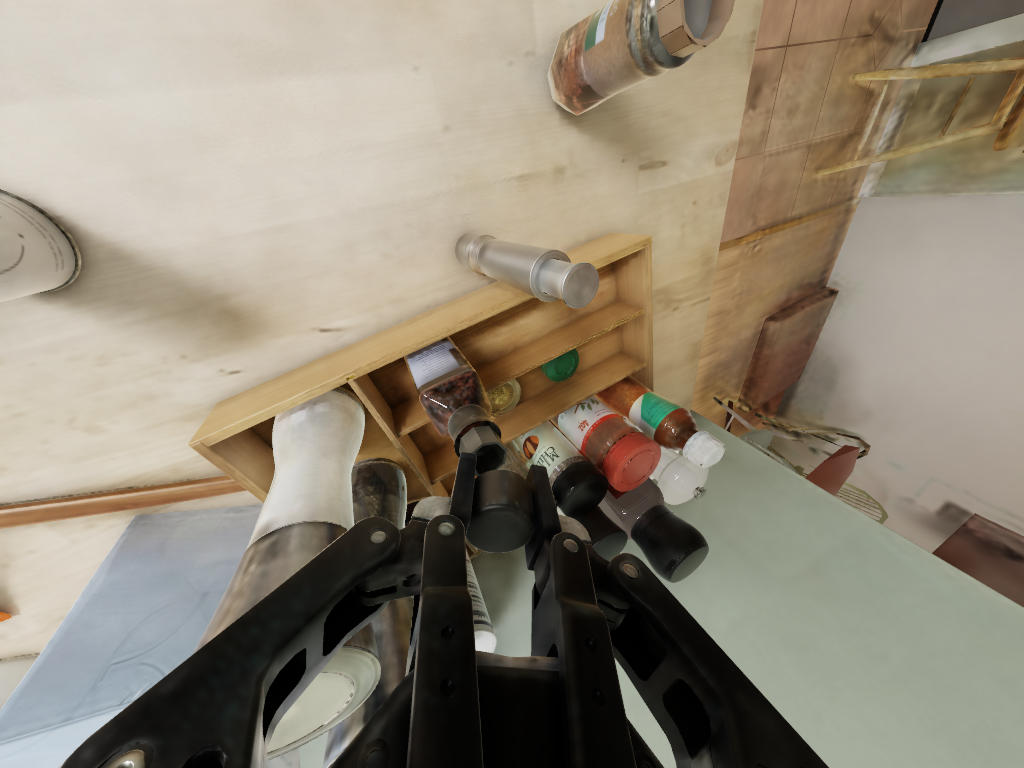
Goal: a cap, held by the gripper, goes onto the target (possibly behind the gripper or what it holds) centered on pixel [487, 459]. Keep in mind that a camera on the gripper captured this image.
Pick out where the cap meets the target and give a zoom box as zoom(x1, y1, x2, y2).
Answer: zoom(410, 400, 570, 560)
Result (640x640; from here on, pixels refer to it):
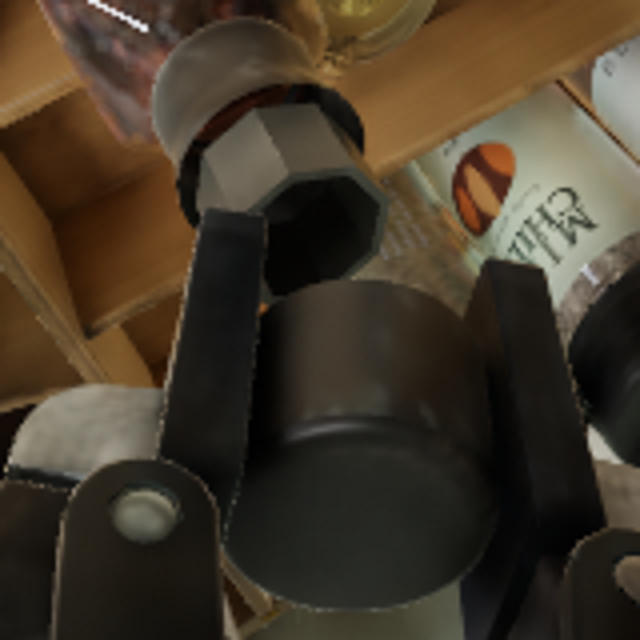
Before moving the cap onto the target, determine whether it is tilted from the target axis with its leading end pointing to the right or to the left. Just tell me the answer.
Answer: Right
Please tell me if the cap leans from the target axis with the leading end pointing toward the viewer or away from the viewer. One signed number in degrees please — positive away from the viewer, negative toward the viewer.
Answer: +9
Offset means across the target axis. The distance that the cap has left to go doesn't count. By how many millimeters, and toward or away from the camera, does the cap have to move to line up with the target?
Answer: 4.2 mm away from the camera.
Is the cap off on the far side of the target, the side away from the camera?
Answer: No
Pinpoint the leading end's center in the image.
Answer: x=357, y=373
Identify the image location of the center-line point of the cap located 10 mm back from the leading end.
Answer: x=357, y=451
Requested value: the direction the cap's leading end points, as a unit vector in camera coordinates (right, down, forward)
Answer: [-0.03, -0.46, 0.89]
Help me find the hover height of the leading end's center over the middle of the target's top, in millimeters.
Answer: 24.8
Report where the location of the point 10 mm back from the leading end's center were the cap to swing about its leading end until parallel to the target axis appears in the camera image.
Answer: x=395, y=445
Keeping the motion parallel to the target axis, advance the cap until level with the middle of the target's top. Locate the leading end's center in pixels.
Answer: x=280, y=226
